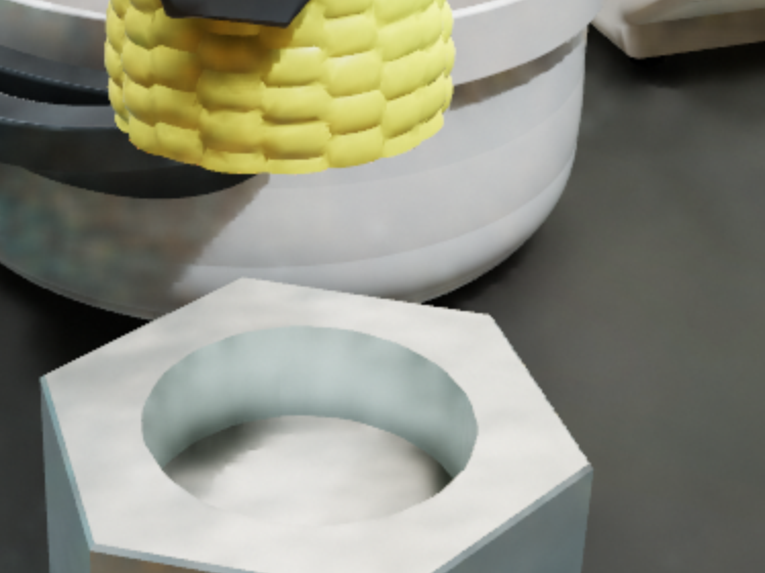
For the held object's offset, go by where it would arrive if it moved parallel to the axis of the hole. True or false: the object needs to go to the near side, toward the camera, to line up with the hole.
True
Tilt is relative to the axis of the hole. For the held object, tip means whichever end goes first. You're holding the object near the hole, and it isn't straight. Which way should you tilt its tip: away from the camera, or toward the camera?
away
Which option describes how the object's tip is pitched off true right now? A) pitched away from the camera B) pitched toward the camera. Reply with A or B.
B
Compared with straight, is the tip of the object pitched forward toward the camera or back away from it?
The tip is pitched forward toward the camera.
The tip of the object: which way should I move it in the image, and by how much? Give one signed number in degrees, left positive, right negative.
3°
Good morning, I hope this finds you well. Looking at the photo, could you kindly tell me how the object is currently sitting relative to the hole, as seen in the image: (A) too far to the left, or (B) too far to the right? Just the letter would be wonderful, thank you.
A
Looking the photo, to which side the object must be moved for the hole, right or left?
Right
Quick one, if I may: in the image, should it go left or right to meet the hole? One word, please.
right
